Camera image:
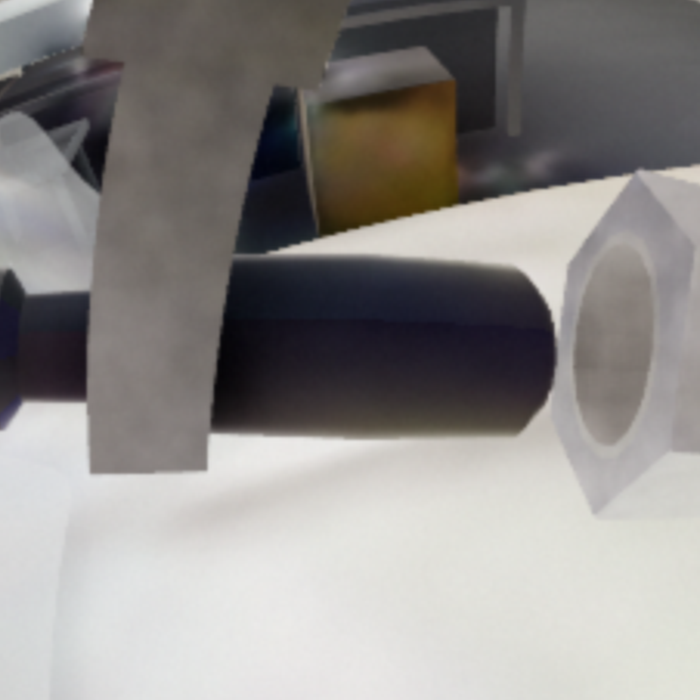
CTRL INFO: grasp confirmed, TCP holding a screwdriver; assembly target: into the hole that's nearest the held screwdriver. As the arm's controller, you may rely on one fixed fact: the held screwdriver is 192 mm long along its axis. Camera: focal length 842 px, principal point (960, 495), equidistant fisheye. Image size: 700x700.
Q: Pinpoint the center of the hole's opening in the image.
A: (609, 343)
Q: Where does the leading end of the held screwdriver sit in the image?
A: (531, 353)
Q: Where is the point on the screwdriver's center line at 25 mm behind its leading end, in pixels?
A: (389, 349)
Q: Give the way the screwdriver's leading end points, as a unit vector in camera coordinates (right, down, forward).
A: [0.58, -0.06, 0.81]
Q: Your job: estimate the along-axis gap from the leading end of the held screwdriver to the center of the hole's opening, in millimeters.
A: 11.1
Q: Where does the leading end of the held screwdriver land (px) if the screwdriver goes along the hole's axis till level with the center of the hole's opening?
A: (591, 359)
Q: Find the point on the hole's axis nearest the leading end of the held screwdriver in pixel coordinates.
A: (547, 336)
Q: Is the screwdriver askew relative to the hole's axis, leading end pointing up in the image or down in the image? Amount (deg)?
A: 3° up
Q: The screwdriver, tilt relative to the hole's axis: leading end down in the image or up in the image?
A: Up
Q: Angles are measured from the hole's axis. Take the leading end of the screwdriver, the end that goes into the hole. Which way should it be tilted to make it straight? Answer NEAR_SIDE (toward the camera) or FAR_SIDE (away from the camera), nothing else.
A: NEAR_SIDE
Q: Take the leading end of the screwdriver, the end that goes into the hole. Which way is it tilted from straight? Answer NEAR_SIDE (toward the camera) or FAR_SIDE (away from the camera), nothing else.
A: FAR_SIDE
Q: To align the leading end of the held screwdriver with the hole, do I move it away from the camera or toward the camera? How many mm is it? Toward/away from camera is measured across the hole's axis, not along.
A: 7.2 mm toward
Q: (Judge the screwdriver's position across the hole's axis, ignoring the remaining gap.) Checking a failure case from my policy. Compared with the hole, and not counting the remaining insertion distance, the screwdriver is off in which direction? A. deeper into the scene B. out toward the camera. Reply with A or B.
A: A
